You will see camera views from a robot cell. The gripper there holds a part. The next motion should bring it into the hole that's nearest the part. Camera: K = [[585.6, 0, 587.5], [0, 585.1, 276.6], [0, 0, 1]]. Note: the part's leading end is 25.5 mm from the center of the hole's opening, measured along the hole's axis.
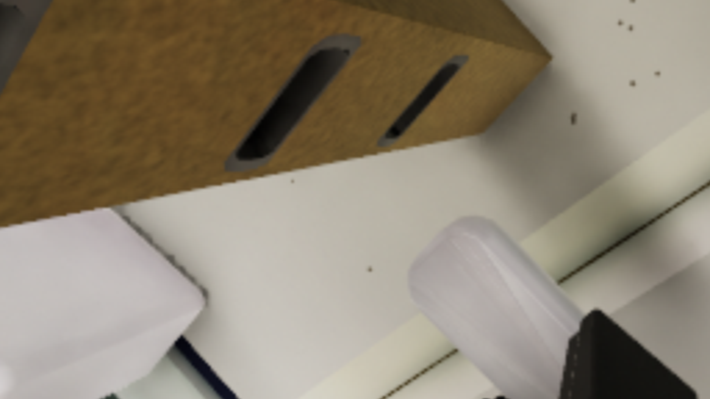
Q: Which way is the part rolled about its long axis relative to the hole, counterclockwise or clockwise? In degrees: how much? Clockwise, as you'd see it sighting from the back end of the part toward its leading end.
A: 5° counterclockwise

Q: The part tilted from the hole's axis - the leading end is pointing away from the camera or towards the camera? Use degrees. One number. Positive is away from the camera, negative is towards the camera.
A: -1

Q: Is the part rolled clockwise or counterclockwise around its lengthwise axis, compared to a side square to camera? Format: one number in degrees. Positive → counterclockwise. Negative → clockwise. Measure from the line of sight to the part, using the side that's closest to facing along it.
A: 32

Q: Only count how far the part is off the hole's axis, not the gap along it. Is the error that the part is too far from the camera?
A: Yes

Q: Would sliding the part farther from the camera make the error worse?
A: Yes

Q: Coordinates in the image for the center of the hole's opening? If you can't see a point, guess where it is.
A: [291, 106]

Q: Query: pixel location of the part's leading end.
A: [431, 240]

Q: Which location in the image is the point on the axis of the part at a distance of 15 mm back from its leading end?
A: [494, 305]

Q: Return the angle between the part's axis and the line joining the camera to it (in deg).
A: 84

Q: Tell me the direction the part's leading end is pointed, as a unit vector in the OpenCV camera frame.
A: [-0.68, -0.72, -0.12]

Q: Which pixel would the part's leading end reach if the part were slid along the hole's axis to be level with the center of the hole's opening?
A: [318, 125]
